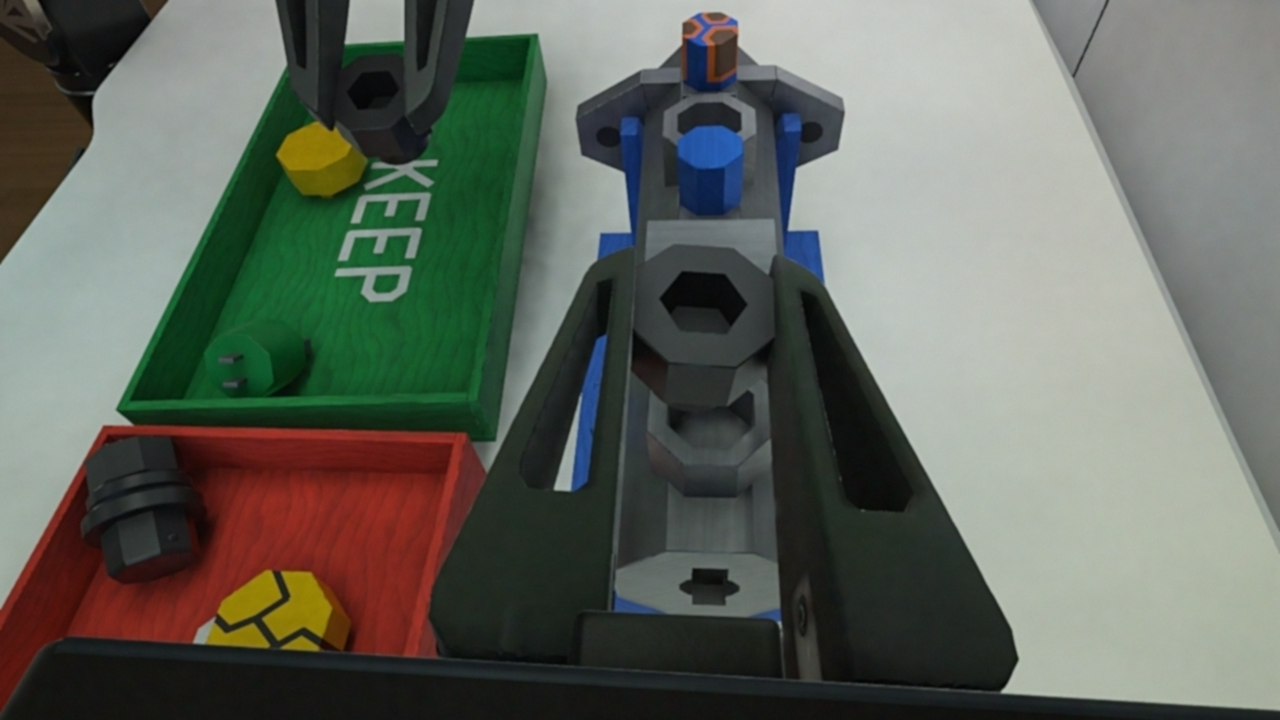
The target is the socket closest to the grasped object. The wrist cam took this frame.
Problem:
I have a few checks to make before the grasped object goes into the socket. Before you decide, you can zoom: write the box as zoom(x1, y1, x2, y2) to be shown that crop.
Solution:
zoom(560, 230, 870, 540)
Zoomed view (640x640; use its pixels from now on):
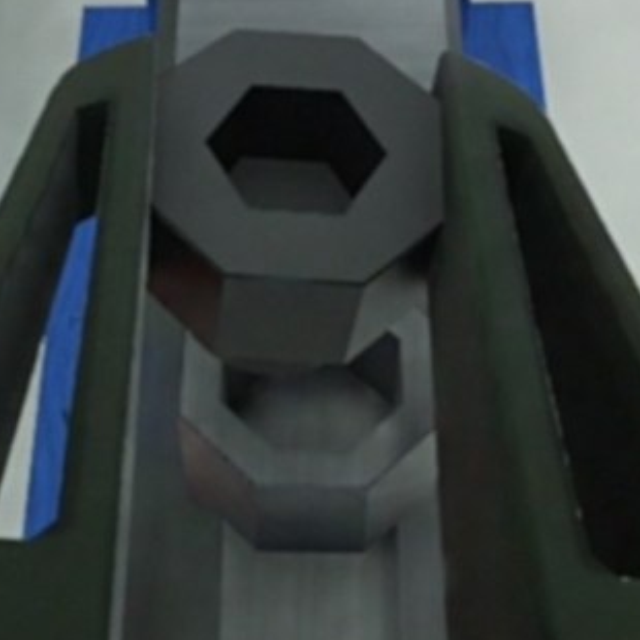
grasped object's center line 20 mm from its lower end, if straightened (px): [267, 151]
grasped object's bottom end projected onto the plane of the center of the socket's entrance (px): [271, 396]
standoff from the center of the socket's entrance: 18 mm
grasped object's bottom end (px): [269, 295]
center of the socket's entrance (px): [311, 369]
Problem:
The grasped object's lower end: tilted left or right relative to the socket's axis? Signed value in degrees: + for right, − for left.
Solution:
-6
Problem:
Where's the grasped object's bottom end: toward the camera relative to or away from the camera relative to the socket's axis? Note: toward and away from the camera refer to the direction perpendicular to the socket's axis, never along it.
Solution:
toward
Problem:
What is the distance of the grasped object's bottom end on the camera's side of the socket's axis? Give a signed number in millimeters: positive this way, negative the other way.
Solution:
3
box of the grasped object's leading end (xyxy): [176, 219, 363, 376]
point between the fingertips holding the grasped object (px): [291, 101]
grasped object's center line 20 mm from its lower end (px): [294, 155]
